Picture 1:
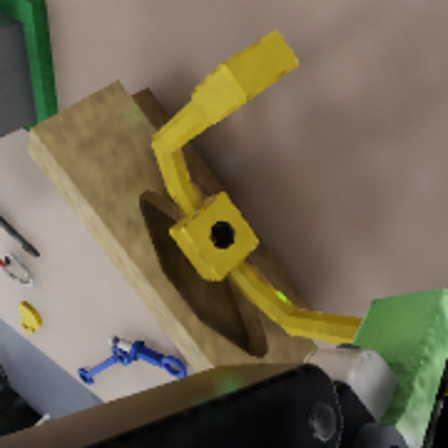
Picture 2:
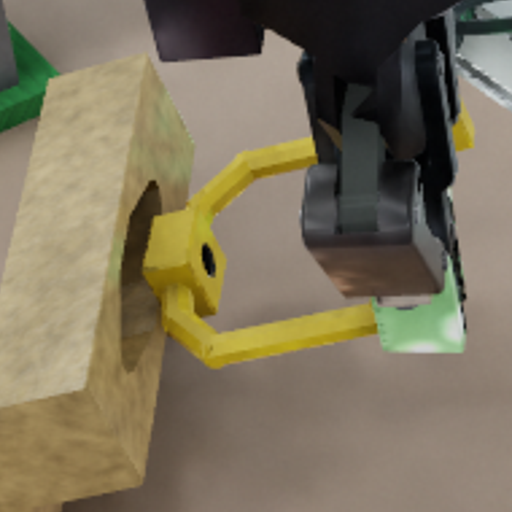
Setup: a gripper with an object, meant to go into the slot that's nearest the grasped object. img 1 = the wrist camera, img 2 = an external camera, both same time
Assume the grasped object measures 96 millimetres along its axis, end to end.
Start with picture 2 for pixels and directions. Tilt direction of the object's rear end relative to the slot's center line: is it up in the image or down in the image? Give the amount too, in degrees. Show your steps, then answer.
Leading end at (161, 270)
50 mm back along its center line: (311, 237)
If it were straight, that would be at (312, 234)
The difference has a component of 3.2 px down in the image
At about 3.3 px/mm, that's 3.2 / 3.3 = 1.0 mm
Its rear end leans asin(1.0 / 50) = 1° that way, so its leading end points up in the image
So: 1° down
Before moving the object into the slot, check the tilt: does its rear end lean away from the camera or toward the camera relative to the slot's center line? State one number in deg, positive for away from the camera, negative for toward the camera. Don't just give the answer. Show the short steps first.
If it were straight, the object would be seen about 70° from end-on
It's seen about 68° from end-on
Its rear end leans 70 - 68 = 2° toward the camera, so its leading end points away from the camera
So: -2
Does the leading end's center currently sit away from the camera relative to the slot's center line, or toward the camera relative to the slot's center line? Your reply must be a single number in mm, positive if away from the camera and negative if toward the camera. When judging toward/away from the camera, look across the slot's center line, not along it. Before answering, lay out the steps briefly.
Picture 2: leading end at (161, 270), slot at (141, 273)
Picture 1: leading end at (206, 237), slot at (204, 274)
Let g be the gap along the axis, d the offset away from picture 2's camera, and s the offset downward in picture 2
s ≈ 0.7 mm
In picture 2 it looks 6.1 mm out along the axis: 0.94 g + 0.35 d = 6.1
In picture 1 it looks -14.9 mm across the axis (down is positive): -1.0 d + 0.03 s = -14.9
Solving: g = 0.9 mm, d = 14.9 mm
So: 14.9
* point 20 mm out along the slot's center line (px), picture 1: (224, 273)
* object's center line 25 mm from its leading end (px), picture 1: (232, 233)
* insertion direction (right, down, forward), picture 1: [-0.43, 0.27, 0.86]
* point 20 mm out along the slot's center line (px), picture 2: (202, 258)
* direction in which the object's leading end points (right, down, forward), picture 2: [-0.88, 0.21, 0.42]
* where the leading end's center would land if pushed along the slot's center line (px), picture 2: (158, 271)
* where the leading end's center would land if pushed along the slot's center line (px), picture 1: (205, 237)
